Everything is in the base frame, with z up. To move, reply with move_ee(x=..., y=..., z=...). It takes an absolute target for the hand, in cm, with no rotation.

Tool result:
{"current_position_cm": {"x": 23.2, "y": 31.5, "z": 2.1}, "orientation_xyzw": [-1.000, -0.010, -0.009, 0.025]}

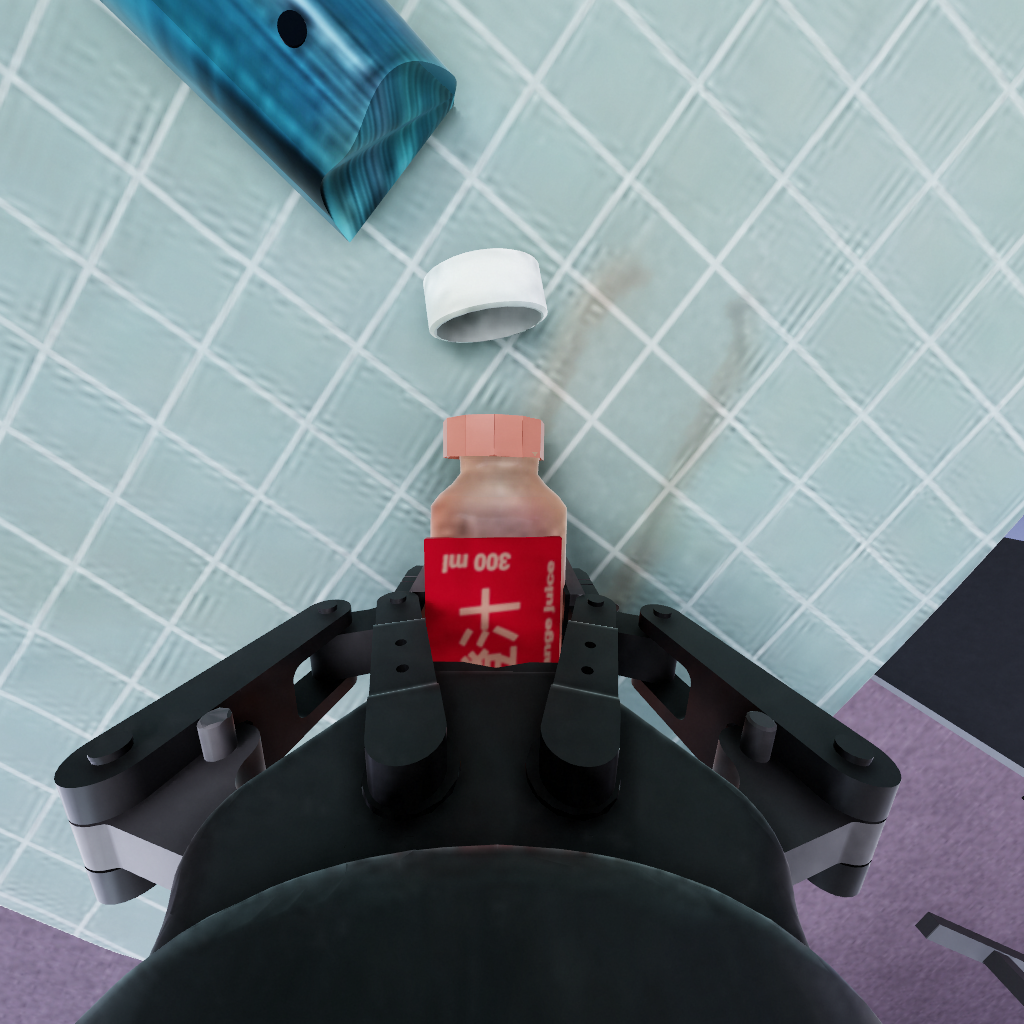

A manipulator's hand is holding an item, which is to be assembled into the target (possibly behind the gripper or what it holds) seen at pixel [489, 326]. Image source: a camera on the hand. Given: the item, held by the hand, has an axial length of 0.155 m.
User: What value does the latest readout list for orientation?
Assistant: [-1.000, -0.010, -0.009, 0.025]
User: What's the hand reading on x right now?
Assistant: 23.2 cm
